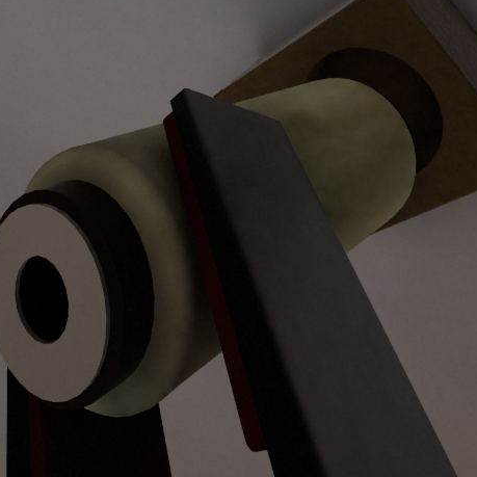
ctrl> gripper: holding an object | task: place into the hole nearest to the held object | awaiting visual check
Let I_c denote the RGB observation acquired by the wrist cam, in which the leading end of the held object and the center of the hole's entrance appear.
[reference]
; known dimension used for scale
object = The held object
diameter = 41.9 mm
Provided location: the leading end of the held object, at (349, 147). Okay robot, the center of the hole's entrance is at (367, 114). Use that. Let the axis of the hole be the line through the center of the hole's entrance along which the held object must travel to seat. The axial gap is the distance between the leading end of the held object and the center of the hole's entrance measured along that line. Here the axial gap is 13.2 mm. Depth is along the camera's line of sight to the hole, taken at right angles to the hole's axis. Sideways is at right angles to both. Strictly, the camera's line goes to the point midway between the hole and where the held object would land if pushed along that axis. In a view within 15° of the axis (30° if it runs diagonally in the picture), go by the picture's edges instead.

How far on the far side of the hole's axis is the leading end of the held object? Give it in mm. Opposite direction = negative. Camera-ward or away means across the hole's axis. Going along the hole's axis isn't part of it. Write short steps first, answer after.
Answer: Leading end at (349, 147), hole at (367, 114)
Gap along the axis ≈ 13.2 mm
Pushed straight in, it lands at (361, 128)
Its miss has a component of 15.2 px farther from the camera
Scale that way ≈ 2.73 px/mm
Offset = 15.2 / 2.73 = 5.6 mm
Final answer: 5.6
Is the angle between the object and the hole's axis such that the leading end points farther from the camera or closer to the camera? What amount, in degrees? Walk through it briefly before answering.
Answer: Leading end at (349, 147)
50 mm back along its center line: (274, 183)
If it were straight, that would be at (290, 247)
The difference has a component of 35.6 px closer to the camera
At about 3.46 px/mm, that's 35.6 / 3.46 = 10.3 mm
Its back end leans asin(10.3 / 50) = 12° that way, so its leading end points farther from the camera
Final answer: Farther, 12°
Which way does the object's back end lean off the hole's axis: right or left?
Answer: Left
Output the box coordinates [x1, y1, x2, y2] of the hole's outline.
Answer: [301, 47, 442, 180]
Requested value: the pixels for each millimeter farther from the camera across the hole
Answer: 2.8
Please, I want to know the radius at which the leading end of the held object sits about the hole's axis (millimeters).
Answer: 5.6 mm
